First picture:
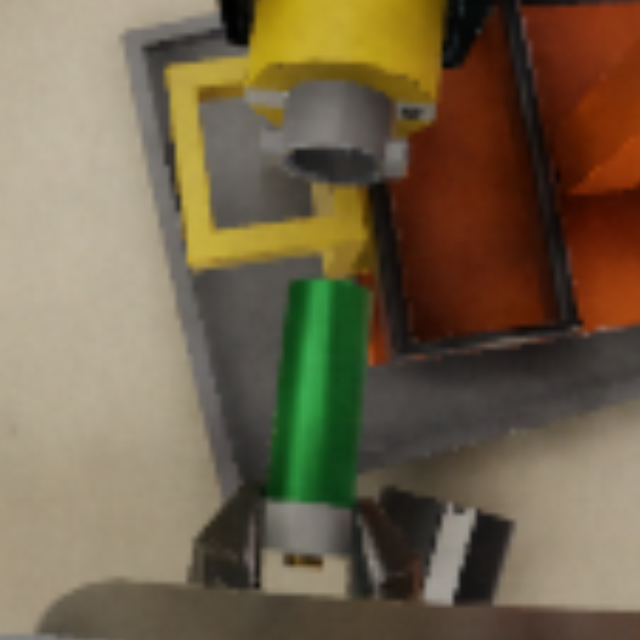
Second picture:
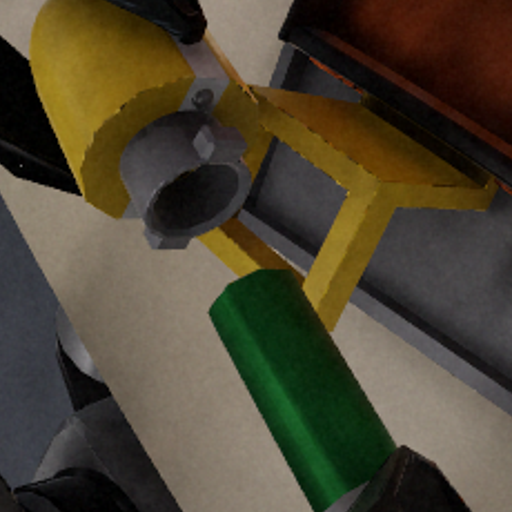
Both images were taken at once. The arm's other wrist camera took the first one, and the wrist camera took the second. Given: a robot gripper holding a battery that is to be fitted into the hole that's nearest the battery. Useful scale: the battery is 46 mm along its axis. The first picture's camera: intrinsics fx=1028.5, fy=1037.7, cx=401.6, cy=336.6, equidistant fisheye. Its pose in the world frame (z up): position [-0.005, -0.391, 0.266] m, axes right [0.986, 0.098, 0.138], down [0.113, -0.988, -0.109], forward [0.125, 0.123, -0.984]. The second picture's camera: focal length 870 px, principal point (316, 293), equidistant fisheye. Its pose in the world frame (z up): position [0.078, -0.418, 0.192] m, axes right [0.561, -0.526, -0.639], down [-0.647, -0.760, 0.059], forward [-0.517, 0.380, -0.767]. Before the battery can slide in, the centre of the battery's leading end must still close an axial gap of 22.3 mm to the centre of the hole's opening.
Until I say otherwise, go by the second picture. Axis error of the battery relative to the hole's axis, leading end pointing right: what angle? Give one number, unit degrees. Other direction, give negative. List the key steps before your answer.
Leading end at (250, 295)
30 mm back along its center line: (344, 461)
If it were straight, that would be at (345, 460)
The difference has a component of 1.0 px left
At about 7.21 px/mm, that's 1.0 / 7.21 = 0.1 mm
Its tail end leans asin(0.1 / 30) = 0° that way
Answer: 0
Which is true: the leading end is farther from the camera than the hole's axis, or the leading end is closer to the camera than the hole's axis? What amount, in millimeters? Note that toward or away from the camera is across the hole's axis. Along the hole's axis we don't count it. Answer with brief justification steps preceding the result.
The second picture: leading end at (250, 295), hole at (198, 201)
The first picture: leading end at (330, 287), hole at (333, 166)
Let g be the gap along the axis, d the offset away from the second picture's camera, and s the offset to the right in the second picture
s ≈ -0.3 mm
In the second picture it looks 16.3 mm out along the axis: 0.81 g + 0.58 d = 16.3
In the first picture it looks 1.8 mm across the axis (right is positive): -0.67 d + 0.74 s = 1.8
Solving: g = 22.3 mm, d = -3.0 mm
Answer: closer, 3.0 mm
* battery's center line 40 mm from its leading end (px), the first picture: (306, 530)
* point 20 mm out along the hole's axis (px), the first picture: (320, 276)
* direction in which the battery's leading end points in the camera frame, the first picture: [0.09, -0.97, 0.21]
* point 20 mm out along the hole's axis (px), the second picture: (250, 291)
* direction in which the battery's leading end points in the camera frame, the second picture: [-0.46, -0.76, 0.45]
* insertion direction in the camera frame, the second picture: [-0.47, -0.76, 0.44]
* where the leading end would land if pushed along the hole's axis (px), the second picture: (192, 192)
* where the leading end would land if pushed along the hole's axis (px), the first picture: (344, 162)
